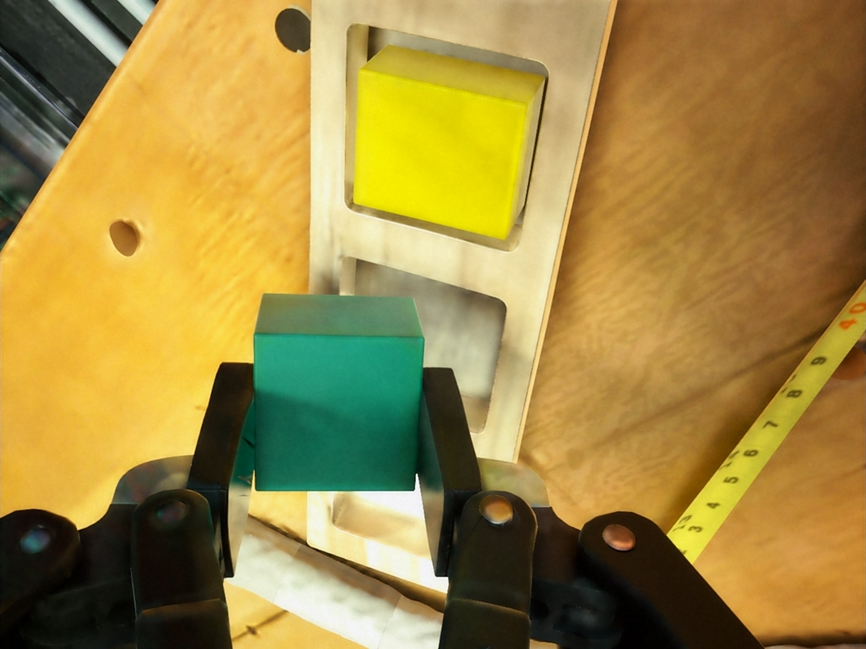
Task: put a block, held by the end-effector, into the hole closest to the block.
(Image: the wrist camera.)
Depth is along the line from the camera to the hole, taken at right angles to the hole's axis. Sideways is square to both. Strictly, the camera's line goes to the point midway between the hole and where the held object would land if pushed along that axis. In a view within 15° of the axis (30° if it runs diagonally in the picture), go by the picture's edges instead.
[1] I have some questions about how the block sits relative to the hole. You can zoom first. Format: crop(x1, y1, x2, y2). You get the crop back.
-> crop(200, 100, 610, 510)
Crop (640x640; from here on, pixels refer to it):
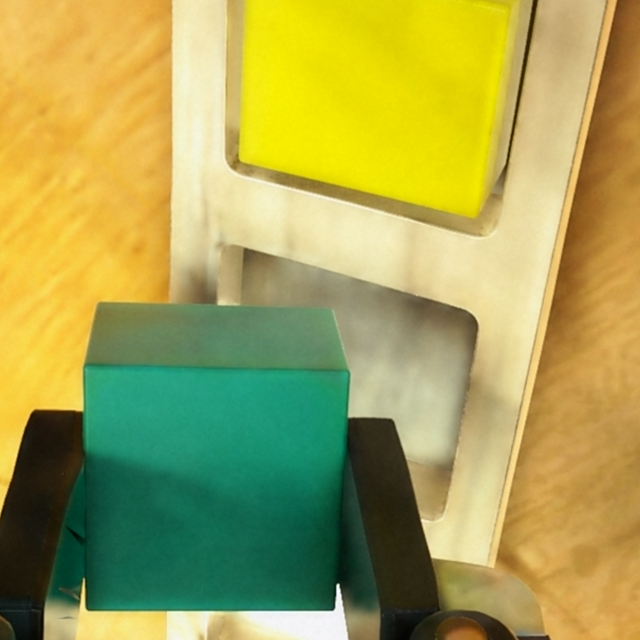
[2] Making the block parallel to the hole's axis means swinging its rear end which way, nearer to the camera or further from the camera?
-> Further
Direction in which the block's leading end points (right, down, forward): [-0.11, -0.36, 0.93]
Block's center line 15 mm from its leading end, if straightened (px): [166, 484]
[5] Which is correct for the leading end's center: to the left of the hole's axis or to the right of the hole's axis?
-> Left
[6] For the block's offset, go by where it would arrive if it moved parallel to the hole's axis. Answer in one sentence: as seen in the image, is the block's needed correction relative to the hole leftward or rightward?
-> Its needed correction is rightward.
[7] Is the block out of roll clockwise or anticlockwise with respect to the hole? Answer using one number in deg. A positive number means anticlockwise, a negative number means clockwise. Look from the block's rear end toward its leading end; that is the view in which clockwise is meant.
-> +4
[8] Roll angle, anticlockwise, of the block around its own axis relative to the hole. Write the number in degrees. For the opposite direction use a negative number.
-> +4
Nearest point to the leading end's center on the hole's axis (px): [302, 443]
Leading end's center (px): [213, 418]
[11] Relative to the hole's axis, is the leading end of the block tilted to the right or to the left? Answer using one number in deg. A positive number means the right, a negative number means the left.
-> -15
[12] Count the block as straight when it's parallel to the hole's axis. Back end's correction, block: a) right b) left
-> b
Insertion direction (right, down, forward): [0.33, -0.54, 0.77]
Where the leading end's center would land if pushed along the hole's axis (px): [250, 365]
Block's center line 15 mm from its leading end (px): [214, 465]
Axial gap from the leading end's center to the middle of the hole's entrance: 13 mm
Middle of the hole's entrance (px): [336, 388]
